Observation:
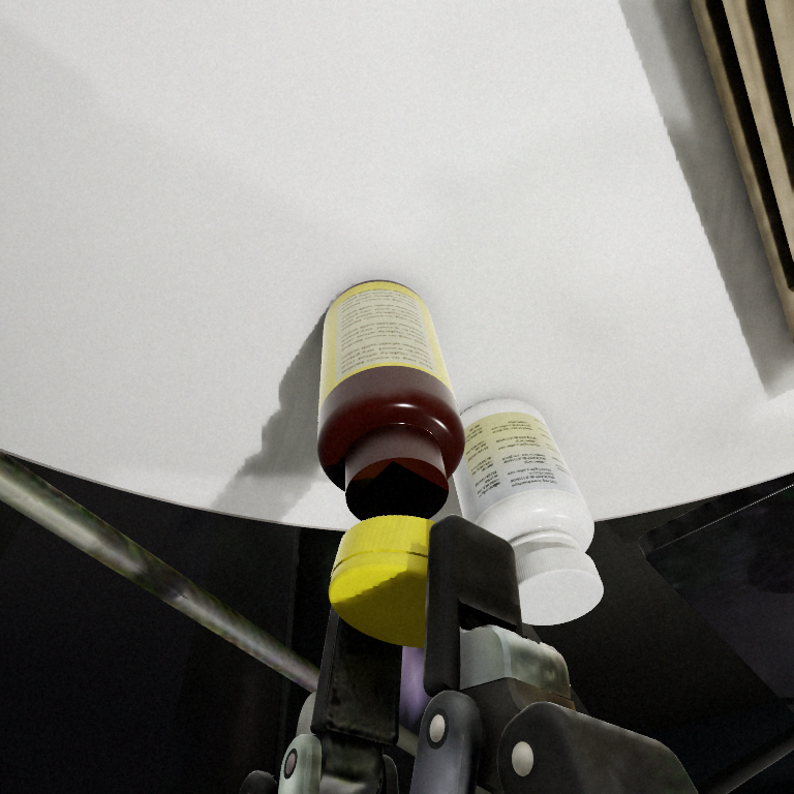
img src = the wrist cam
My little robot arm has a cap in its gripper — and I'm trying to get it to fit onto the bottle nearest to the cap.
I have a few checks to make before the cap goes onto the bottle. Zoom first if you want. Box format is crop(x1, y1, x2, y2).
crop(270, 420, 520, 670)
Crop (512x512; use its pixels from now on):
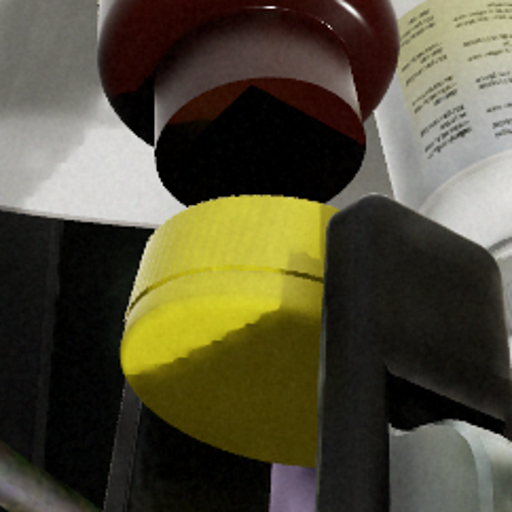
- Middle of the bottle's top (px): (261, 154)
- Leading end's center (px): (291, 289)
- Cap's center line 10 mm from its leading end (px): (278, 359)
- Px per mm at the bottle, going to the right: 6.6
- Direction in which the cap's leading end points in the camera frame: [0.17, -0.63, 0.76]
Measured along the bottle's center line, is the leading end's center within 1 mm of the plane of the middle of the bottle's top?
No
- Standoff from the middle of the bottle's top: 24.1 mm
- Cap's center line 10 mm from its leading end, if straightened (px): (299, 358)
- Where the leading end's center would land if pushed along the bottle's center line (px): (273, 152)
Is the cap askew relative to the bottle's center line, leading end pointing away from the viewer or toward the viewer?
Toward
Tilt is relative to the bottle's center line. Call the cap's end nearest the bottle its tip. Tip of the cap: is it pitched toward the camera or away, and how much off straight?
Toward, 2°
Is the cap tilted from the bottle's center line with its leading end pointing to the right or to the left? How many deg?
15 degrees right
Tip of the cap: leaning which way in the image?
Right
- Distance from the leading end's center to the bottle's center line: 1.9 mm
